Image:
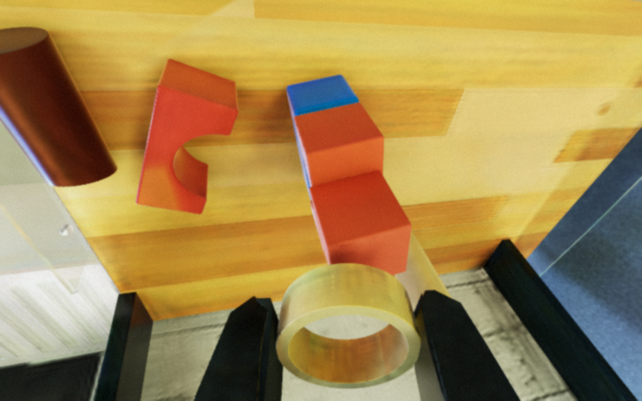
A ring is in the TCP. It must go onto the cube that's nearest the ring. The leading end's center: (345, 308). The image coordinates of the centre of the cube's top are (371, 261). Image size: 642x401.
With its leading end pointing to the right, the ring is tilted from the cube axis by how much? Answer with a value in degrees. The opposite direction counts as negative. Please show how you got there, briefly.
Leading end at (345, 308)
10 mm back along its center line: (347, 337)
If it were straight, that would be at (354, 339)
The difference has a component of 6.3 px to the left
At about 3.36 px/mm, that's 6.3 / 3.36 = 1.9 mm
Its back end leans asin(1.9 / 10) = 11° that way, so its leading end points to the right
Answer: +11

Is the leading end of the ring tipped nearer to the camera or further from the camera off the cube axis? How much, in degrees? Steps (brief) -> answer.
Leading end at (345, 308)
10 mm back along its center line: (347, 337)
If it were straight, that would be at (354, 339)
The difference has a component of 3.1 px nearer to the camera
At about 1.33 px/mm, that's 3.1 / 1.33 = 2.3 mm
Its back end leans asin(2.3 / 10) = 13° that way, so its leading end points further from the camera
Answer: further, 13°

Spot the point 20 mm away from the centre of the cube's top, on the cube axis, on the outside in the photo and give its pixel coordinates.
(393, 312)

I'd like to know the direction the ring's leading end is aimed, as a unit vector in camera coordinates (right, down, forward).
[0.02, -0.55, 0.84]

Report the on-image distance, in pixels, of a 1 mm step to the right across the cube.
2.8

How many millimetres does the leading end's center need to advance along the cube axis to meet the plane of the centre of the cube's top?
14.4 mm

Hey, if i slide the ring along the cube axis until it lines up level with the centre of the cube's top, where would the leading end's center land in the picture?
(333, 271)

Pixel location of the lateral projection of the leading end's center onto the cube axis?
(386, 297)
